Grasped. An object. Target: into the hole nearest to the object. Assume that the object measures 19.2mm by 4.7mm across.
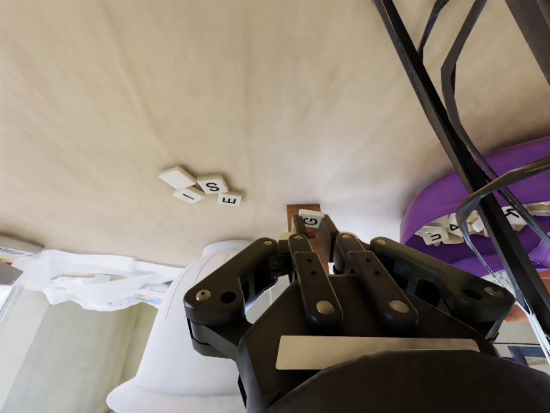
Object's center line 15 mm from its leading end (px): [311, 215]
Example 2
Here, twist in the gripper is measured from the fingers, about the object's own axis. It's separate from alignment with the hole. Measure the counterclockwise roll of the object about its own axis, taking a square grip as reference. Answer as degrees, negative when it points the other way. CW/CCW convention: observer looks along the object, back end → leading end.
-11
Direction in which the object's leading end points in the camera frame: [0.02, 0.56, 0.83]
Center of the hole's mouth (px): [306, 235]
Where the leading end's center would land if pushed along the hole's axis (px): [307, 231]
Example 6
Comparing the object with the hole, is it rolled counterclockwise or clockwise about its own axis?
Clockwise
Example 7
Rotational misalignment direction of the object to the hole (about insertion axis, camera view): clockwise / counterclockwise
clockwise
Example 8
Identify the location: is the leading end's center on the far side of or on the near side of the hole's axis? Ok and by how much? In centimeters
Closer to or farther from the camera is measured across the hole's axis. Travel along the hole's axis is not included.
Far side, 0.33 cm
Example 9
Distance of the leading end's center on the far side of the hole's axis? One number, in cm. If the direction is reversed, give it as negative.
0.33
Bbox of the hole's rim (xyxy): [294, 231, 318, 238]
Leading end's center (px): [309, 224]
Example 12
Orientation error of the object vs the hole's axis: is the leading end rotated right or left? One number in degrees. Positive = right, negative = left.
1
